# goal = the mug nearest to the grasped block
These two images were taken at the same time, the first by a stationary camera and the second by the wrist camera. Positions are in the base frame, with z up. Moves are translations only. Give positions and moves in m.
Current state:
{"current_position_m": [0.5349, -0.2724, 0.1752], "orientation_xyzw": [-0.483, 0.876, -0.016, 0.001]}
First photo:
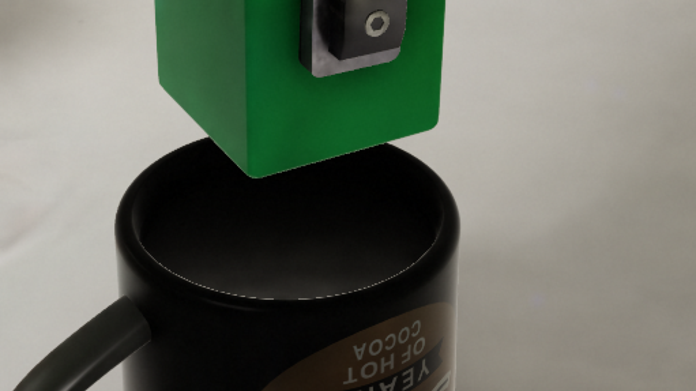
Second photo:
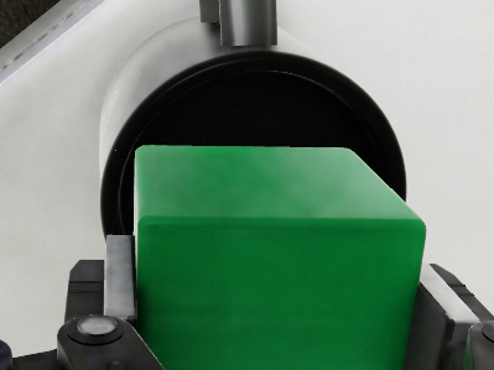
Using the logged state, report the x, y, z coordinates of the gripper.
[0.5349, -0.2724, 0.1752]
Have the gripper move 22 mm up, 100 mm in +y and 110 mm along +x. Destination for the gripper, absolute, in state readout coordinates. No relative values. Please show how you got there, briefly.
Now at [0.5349, -0.2724, 0.1752]
Move by [0.1100, 0.1000, 0.0220]
x: 0.5349 + 0.1100 = 0.6449
y: -0.2724 + 0.1000 = -0.1724
z: 0.1752 + 0.0220 = 0.1972
Final answer: [0.6449, -0.1724, 0.1972]
